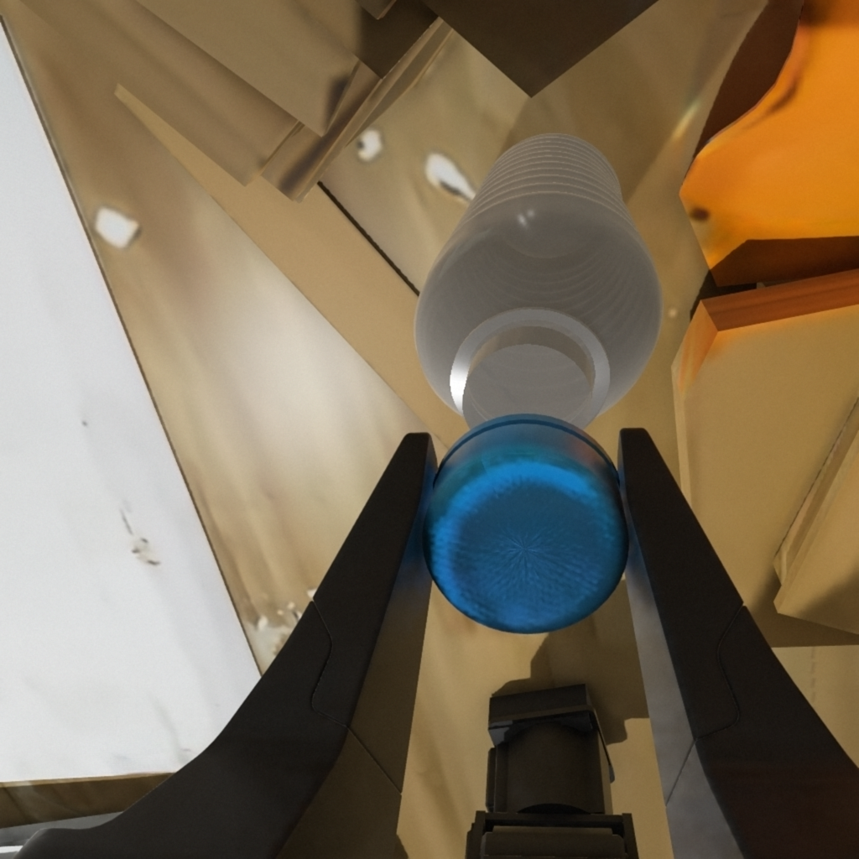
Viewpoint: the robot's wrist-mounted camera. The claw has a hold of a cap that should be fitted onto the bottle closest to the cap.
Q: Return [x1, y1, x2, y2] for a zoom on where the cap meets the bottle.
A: [420, 310, 770, 660]
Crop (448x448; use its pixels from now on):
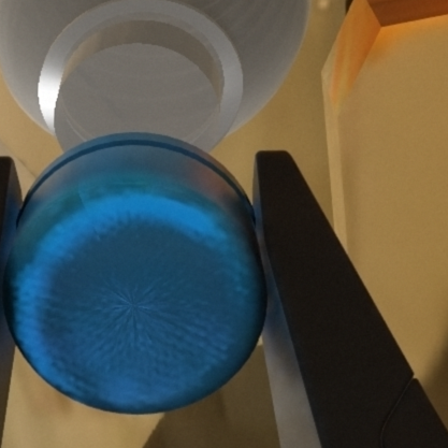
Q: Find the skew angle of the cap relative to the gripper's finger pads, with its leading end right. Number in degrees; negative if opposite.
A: -1
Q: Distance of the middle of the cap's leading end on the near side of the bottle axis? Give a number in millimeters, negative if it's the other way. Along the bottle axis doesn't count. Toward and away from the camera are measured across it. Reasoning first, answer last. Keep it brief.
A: Leading end at (135, 248), bottle at (135, 119)
Gap along the axis ≈ 33.8 mm
Pushed straight on, it lands at (136, 130)
Its miss has a component of 10.6 px to the far side
Scale that way ≈ 5.63 px/mm
Offset = 10.6 / 5.63 = 1.9 mm
Answer: -1.9
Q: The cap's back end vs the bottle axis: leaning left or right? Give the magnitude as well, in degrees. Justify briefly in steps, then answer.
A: Leading end at (135, 248)
10 mm back along its center line: (134, 282)
If it were straight, that would be at (135, 293)
The difference has a component of 0.8 px left
At about 8.25 px/mm, that's 0.8 / 8.25 = 0.1 mm
Its back end leans asin(0.1 / 10) = 1° that way, so its leading end points right
Answer: Left, 1°
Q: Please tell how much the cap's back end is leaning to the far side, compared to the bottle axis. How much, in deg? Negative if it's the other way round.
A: -9
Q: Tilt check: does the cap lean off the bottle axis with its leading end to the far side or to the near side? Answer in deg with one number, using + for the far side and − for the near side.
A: 9
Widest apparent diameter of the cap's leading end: 247 px
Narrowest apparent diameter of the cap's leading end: 222 px
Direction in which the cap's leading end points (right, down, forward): [0.12, -0.33, 0.94]
